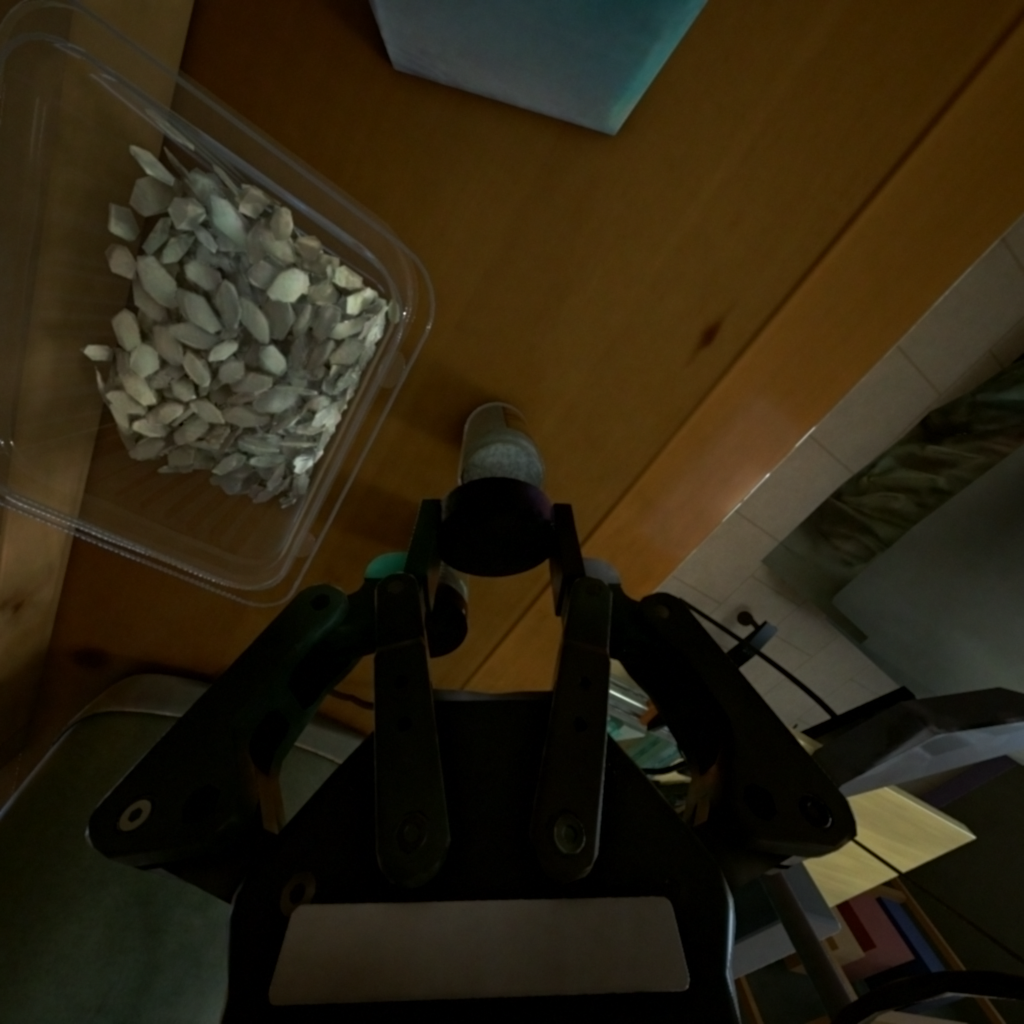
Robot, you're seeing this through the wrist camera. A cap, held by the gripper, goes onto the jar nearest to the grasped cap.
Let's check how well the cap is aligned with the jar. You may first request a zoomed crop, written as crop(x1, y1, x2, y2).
crop(390, 420, 600, 630)
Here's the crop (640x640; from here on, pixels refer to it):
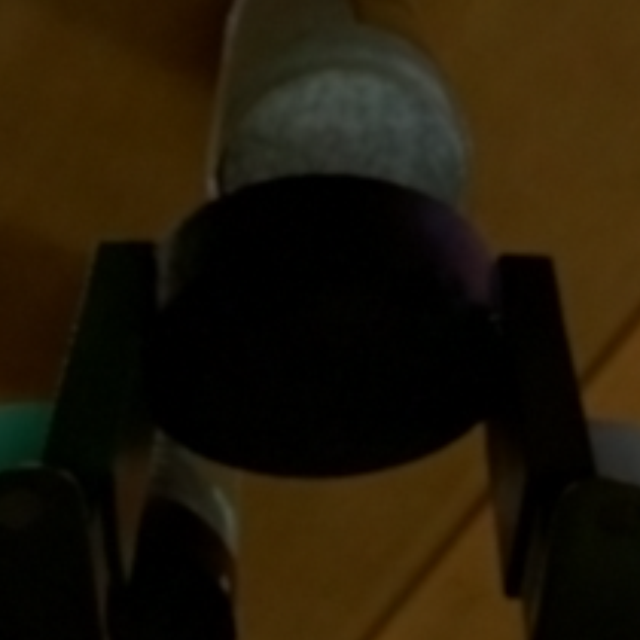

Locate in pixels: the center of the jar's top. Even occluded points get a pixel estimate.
[342, 186]

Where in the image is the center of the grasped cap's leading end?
[320, 299]

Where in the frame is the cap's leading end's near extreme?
[304, 171]

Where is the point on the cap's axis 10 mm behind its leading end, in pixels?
[323, 363]

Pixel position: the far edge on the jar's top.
[351, 292]

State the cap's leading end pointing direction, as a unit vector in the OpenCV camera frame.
[-0.06, -0.76, 0.65]

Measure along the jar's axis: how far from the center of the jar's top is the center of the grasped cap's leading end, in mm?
37 mm

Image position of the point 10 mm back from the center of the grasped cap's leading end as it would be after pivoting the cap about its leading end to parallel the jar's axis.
[323, 338]

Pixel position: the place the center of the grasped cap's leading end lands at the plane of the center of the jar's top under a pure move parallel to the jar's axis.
[313, 187]

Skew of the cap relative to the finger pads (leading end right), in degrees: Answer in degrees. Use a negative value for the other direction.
-3

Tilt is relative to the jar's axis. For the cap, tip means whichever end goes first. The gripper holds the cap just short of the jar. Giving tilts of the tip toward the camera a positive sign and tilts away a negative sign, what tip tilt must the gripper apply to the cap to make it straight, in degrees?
-23°

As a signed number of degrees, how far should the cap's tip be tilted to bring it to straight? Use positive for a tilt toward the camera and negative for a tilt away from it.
-23°
